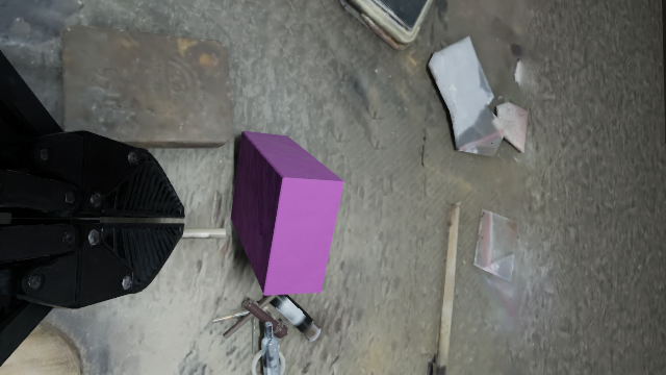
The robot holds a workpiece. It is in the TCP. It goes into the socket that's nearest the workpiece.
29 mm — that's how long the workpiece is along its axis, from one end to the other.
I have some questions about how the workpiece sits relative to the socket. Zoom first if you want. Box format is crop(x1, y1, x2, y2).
crop(160, 170, 300, 310)
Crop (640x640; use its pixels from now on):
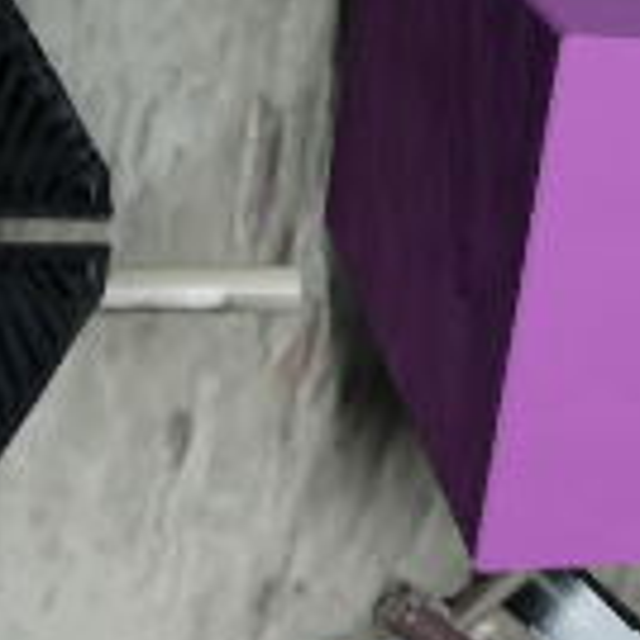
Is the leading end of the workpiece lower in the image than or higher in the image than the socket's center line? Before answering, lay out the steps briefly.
Leading end at [300, 289], socket at [462, 268]
Gap along the axis ≈ 16.6 mm
Pushed straight in, it lands at [462, 290]
Its miss has a component of 22.7 px toward the bottom of the picture
Scale that way ≈ 9.62 px/mm
Offset = 22.7 / 9.62 = 2.4 mm
Answer: lower
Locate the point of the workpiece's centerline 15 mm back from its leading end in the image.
[142, 290]
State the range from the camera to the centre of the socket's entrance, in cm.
20.6 cm
